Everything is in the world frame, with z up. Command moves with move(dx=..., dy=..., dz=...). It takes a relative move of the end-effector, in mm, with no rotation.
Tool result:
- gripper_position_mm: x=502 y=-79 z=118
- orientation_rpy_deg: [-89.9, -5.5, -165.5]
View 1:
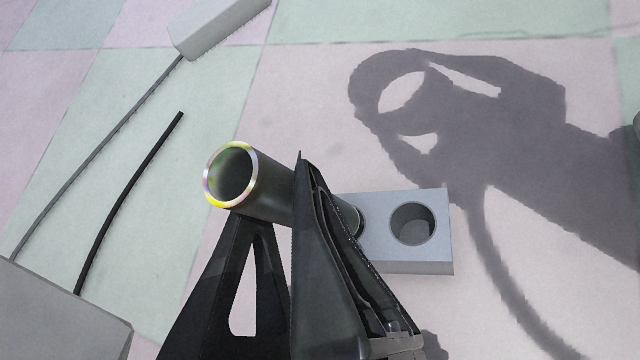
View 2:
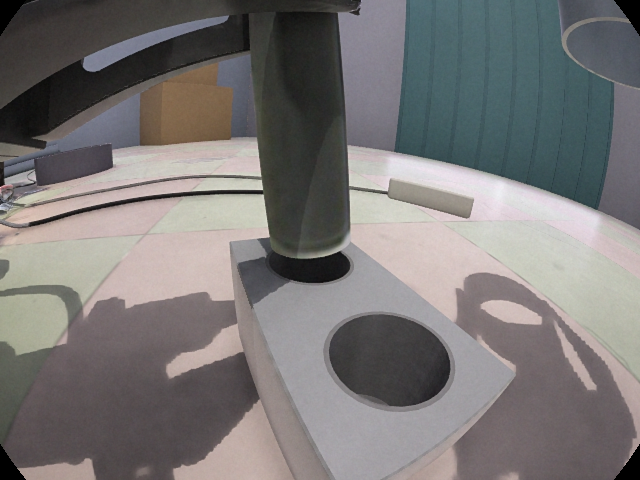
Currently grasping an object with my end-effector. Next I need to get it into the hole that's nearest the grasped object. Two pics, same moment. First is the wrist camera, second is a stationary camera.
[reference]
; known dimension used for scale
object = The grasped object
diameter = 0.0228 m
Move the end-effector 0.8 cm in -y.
move(dx=0, dy=-8, dz=0)

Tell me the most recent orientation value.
[-89.9, -5.5, -165.5]
